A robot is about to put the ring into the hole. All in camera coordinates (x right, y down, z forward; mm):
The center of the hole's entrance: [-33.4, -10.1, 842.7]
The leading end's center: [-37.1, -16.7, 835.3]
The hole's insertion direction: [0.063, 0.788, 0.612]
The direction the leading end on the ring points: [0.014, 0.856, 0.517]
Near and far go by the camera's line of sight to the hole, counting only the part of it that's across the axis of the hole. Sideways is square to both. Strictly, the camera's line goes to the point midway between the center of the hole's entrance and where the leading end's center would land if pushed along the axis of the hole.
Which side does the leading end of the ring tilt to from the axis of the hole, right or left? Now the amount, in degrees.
left, 3 degrees

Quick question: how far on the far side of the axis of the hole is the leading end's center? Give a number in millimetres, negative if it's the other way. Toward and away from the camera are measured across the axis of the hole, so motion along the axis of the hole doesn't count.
-1.5

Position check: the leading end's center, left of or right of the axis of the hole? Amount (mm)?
left, 3.2 mm

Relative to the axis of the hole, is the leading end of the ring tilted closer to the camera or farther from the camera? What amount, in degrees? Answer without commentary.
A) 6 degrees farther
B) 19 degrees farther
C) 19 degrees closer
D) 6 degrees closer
D
